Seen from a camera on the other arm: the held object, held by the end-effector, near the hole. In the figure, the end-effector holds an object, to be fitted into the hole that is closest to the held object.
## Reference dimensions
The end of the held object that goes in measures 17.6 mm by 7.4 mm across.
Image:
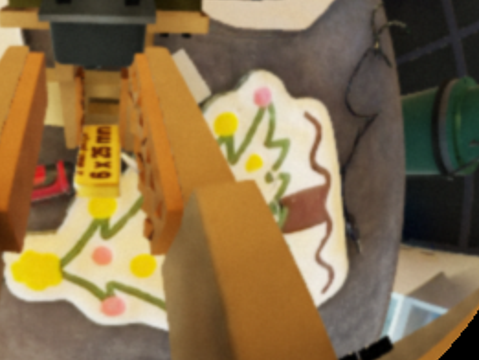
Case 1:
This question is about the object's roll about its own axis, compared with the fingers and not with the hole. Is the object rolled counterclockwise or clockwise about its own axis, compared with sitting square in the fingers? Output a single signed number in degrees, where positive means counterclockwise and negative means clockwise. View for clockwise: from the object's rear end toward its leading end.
4
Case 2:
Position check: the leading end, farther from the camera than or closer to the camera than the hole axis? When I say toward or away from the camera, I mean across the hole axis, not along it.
farther
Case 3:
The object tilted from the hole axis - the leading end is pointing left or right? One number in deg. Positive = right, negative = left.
1
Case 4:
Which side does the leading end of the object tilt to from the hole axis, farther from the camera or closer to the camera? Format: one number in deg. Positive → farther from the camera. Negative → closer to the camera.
-1
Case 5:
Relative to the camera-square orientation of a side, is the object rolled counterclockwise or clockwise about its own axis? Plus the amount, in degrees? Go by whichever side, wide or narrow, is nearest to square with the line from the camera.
counterclockwise, 7 deg
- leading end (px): (102, 129)
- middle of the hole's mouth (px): (107, 106)
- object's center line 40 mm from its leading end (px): (96, 188)
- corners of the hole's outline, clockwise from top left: (87, 96), (129, 99), (127, 115), (87, 113)
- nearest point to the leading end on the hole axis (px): (107, 109)
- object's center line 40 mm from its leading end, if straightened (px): (97, 186)
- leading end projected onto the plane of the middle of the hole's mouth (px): (102, 126)
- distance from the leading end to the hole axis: 11.5 mm
